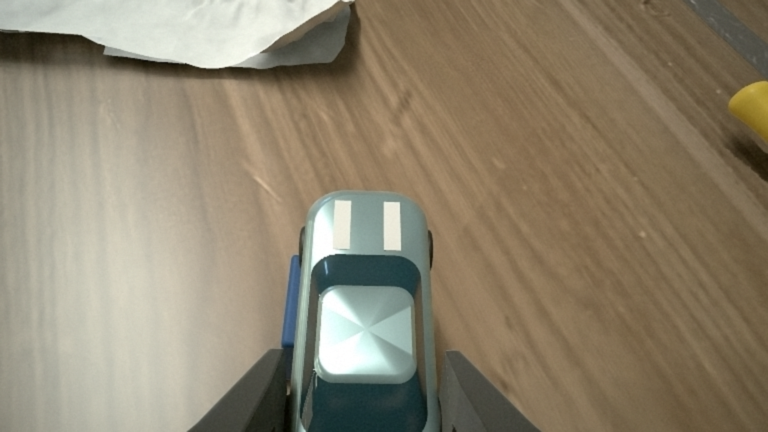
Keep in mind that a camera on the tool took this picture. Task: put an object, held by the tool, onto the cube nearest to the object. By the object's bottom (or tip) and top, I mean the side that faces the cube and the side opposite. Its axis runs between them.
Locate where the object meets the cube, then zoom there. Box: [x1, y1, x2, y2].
[190, 122, 500, 432]
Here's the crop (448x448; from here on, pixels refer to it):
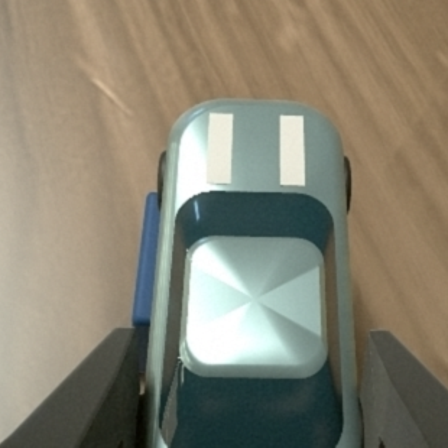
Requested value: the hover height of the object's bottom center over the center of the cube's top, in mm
4
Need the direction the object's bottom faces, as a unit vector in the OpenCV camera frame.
[-0.06, 0.58, 0.82]
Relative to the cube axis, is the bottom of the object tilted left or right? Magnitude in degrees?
6° right
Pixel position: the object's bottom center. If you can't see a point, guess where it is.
(251, 312)
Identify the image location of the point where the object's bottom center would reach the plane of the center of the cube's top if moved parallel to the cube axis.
(248, 320)
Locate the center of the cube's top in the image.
(212, 257)
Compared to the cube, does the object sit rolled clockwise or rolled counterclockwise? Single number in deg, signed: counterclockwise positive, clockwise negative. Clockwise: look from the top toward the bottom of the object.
0
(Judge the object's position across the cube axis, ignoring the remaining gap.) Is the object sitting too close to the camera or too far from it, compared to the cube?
Too close
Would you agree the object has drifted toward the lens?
Yes
